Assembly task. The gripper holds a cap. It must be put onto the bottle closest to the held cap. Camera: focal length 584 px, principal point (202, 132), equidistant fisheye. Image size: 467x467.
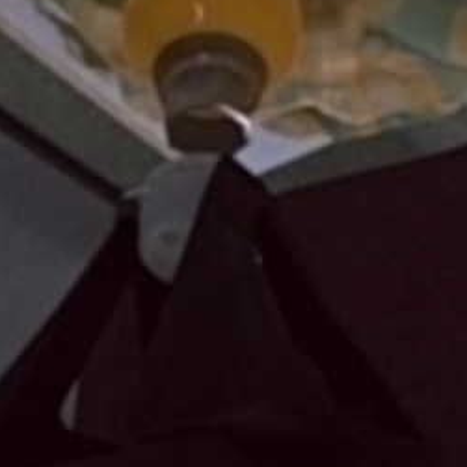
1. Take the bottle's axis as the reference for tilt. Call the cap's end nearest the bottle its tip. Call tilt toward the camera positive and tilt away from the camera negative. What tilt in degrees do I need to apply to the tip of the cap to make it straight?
+9°
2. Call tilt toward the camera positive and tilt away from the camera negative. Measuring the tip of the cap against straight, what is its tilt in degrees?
-9°
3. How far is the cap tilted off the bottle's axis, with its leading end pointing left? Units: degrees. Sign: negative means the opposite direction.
1
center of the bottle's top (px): (207, 134)
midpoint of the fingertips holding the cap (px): (189, 199)
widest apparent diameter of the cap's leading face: 120 px
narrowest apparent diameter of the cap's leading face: 82 px
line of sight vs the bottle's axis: 49°
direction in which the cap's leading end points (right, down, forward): [0.03, -0.65, 0.76]
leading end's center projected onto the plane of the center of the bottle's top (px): (206, 135)
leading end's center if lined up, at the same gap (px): (204, 196)
